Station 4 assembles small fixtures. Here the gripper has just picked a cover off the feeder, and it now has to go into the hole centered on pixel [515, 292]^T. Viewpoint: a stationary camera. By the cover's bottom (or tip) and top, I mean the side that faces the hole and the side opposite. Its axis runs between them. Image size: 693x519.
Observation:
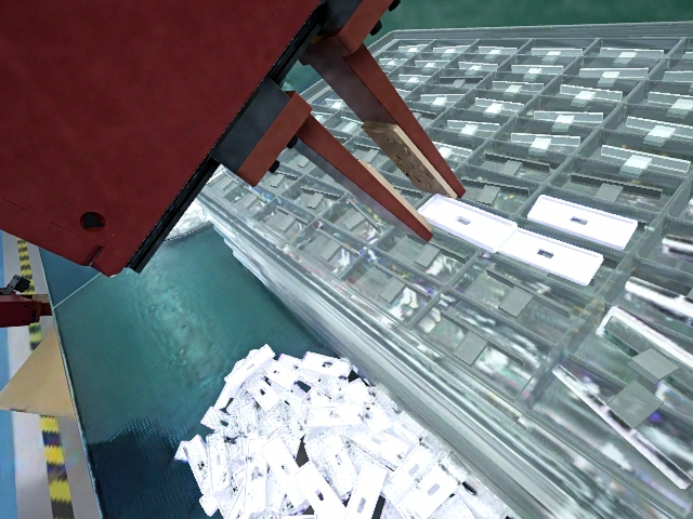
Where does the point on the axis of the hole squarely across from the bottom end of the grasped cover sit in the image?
(514, 246)

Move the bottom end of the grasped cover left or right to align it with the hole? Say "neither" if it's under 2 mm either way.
right

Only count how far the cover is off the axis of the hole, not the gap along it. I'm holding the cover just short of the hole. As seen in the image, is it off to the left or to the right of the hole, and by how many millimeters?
To the left, 15.0 mm

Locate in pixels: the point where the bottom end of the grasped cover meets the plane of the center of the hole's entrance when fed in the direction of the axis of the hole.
(470, 268)

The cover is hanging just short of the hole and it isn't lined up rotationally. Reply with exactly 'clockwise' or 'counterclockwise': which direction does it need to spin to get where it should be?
counterclockwise

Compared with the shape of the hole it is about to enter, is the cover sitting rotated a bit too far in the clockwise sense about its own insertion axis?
Yes

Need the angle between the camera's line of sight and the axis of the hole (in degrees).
36.4 deg

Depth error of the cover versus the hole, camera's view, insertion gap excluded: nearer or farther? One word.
farther

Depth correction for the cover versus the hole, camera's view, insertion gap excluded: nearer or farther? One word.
nearer

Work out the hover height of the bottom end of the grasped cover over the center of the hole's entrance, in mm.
24.5 mm

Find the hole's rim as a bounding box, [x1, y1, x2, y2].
[450, 252, 591, 344]

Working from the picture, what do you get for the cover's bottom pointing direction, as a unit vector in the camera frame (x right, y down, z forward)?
[0.42, 0.64, 0.65]

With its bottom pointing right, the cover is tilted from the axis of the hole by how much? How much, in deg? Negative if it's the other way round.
5.8
